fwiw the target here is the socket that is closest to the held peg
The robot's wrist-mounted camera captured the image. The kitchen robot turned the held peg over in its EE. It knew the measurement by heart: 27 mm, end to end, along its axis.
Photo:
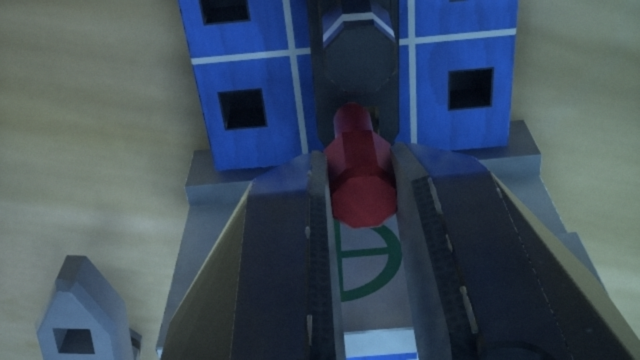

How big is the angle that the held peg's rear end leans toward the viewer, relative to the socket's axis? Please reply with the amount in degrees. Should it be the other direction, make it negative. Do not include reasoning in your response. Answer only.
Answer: 0
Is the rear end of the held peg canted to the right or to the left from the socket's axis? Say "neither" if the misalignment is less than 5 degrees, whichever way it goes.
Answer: neither
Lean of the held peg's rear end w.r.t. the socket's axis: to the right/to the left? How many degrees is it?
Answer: right, 1 degree
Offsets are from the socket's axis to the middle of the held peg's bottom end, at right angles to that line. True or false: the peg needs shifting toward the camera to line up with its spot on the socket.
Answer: False
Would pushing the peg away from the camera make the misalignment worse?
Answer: No
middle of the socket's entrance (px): (358, 125)
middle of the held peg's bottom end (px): (350, 112)
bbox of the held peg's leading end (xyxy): [336, 98, 365, 124]
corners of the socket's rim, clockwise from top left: (335, 108), (378, 105), (379, 142), (337, 145)
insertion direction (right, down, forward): [-0.01, -0.57, 0.82]
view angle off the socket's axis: 31 degrees
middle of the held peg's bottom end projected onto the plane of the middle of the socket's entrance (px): (350, 108)
